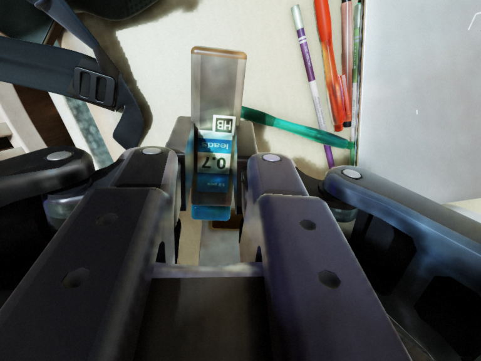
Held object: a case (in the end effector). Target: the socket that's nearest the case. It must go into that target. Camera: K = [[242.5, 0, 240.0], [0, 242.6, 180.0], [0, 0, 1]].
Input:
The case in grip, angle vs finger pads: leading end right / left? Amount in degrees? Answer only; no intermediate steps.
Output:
1 degree left

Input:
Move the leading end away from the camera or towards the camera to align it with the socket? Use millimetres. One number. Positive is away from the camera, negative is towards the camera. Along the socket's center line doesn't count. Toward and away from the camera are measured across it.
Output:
11

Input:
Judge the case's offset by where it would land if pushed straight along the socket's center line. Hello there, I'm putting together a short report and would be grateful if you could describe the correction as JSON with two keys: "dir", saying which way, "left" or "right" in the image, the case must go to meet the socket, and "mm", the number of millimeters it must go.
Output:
{"dir": "right", "mm": 11}

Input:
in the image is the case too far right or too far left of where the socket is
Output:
too far left

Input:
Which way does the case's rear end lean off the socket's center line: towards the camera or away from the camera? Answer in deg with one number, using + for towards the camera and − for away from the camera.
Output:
-12

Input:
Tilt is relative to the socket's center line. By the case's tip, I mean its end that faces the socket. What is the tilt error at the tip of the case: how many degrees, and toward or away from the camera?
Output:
12° toward the camera

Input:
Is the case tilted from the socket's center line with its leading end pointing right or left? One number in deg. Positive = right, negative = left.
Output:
1

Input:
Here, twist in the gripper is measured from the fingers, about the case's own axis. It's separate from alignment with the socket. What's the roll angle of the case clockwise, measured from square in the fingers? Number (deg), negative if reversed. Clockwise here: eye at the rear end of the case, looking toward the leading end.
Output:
0

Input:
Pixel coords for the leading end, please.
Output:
(210, 214)

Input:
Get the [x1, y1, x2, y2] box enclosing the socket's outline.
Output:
[211, 209, 250, 229]

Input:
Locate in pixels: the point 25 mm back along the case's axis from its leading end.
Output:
(213, 171)

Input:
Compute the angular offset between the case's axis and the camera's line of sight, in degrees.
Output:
51

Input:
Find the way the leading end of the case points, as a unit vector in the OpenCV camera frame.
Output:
[-0.10, 0.85, 0.51]

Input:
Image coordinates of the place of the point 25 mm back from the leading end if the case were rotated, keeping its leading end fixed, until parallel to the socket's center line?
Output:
(213, 177)

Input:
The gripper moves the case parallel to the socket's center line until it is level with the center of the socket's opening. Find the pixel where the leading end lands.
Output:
(209, 232)
